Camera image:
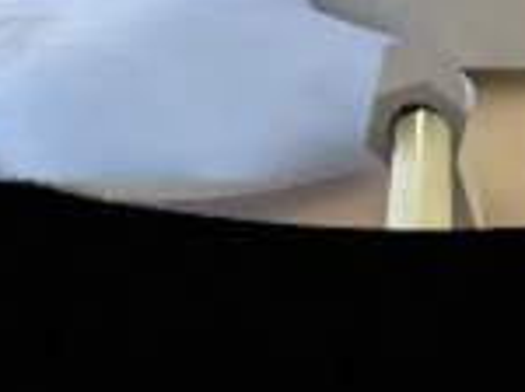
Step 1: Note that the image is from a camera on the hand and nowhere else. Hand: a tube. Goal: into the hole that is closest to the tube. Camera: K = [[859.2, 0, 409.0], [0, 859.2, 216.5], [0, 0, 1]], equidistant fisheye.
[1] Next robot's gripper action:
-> Swing the tube's rear end 9° nearer to the camera, pivoting on its leading end. Move the tube 1.6 mm to the left. Then guide it straight in.
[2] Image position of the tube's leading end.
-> (422, 135)
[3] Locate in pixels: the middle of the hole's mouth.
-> (416, 131)
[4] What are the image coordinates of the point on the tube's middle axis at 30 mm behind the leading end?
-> (419, 203)
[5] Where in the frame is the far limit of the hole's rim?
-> (415, 159)
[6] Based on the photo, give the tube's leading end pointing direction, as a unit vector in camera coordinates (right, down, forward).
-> [0.03, -0.55, 0.83]
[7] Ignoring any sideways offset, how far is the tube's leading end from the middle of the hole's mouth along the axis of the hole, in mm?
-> Can't tell exactly from this far: roughly 0 to 11 mm. A closer look would help.
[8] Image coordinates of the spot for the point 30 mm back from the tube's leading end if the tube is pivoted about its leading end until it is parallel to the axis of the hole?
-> (421, 182)
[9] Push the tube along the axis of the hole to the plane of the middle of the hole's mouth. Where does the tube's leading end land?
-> (422, 132)
